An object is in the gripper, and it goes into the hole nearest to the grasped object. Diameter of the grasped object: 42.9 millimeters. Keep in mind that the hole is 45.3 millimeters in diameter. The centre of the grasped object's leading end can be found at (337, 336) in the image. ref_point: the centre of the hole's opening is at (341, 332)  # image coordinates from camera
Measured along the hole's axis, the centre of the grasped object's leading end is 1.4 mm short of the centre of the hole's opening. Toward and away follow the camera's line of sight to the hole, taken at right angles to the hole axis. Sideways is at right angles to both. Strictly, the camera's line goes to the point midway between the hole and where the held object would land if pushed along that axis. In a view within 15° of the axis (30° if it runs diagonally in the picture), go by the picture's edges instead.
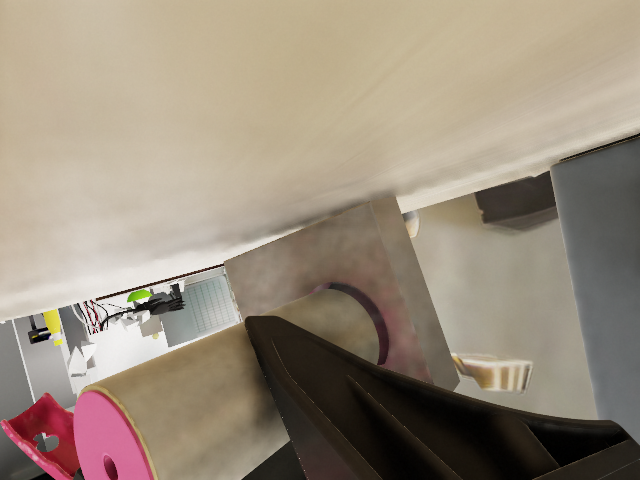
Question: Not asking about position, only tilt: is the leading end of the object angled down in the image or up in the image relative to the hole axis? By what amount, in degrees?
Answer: 1° down
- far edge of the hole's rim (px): (309, 352)
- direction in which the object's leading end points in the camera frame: [0.60, -0.15, 0.78]
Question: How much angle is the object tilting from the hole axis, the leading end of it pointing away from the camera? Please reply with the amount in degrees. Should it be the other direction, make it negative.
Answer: -2
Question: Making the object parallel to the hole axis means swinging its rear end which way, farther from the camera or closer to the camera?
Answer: closer
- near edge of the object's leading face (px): (371, 314)
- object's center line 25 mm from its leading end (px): (301, 357)
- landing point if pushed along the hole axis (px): (339, 335)
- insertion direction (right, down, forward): [0.57, -0.16, 0.80]
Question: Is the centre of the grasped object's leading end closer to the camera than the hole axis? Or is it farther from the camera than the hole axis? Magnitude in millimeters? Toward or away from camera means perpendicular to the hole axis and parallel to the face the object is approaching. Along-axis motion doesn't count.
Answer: 2.0 mm farther
